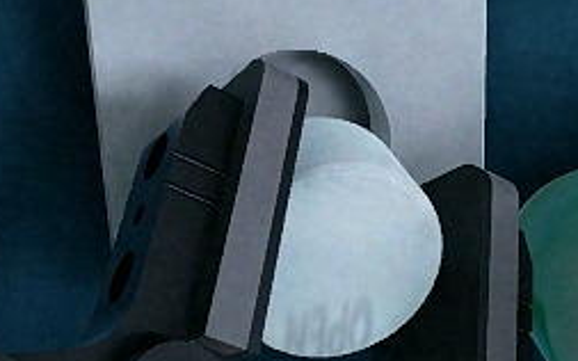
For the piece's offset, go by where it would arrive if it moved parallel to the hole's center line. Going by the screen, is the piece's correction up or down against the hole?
The correction is up on the screen.

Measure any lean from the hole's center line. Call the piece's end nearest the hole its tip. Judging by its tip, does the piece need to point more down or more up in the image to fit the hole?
down

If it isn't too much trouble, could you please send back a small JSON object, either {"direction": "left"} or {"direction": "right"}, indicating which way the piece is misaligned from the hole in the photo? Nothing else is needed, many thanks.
{"direction": "left"}
